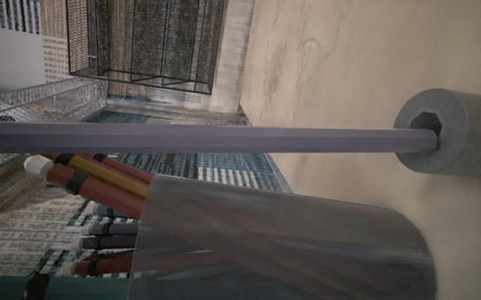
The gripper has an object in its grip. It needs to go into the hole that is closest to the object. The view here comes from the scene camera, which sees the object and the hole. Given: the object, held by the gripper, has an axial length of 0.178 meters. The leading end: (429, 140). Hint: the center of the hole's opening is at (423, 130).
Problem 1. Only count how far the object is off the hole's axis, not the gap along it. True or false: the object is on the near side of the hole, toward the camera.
True
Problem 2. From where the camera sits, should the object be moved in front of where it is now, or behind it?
behind
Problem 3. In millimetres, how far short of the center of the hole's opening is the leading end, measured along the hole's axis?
1 mm
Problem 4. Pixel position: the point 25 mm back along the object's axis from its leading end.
(355, 140)
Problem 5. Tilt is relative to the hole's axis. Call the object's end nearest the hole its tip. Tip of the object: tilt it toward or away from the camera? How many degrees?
Toward, 2°
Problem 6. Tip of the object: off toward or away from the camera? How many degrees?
Away, 2°
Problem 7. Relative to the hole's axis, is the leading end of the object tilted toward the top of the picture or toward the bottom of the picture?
up
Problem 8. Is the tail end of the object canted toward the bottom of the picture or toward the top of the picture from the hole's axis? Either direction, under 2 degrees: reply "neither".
down
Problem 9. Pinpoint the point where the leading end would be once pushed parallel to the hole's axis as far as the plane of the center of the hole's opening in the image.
(432, 141)
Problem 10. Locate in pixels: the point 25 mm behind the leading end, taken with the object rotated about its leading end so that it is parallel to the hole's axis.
(354, 131)
